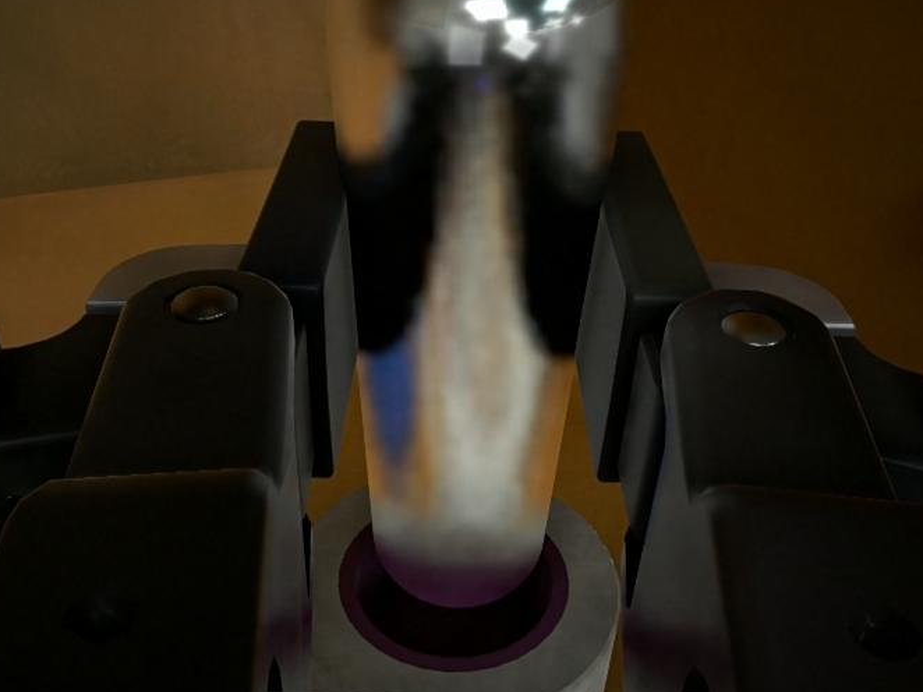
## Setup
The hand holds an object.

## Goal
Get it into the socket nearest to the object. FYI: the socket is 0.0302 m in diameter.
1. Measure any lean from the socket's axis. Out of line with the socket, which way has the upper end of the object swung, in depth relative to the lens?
Toward the lens
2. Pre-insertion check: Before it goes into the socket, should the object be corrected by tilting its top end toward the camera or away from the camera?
Its top end should be tilted 14° away from the camera.
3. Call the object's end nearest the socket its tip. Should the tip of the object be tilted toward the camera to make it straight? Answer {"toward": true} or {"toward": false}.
{"toward": true}
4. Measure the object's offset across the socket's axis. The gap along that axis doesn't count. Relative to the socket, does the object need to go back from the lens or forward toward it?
Forward toward the lens, 5 mm.
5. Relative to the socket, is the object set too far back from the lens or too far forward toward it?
Too far back from the lens, 5 mm.
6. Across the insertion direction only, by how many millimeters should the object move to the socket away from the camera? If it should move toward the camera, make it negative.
-5 mm
